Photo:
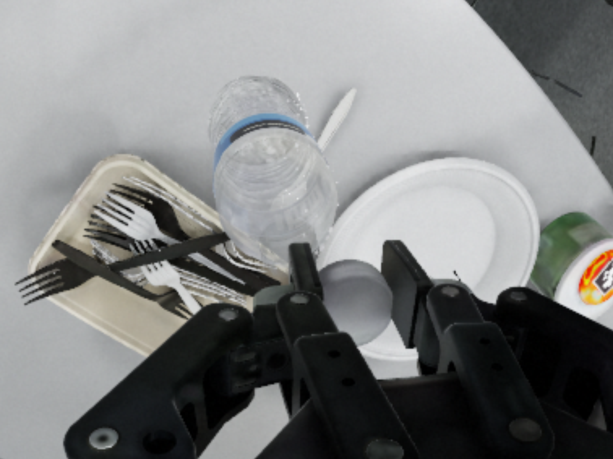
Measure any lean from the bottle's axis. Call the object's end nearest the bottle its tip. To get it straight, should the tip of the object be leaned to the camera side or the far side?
Lean it 7.3° to the camera side.
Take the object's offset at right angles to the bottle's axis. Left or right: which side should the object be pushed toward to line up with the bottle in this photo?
left
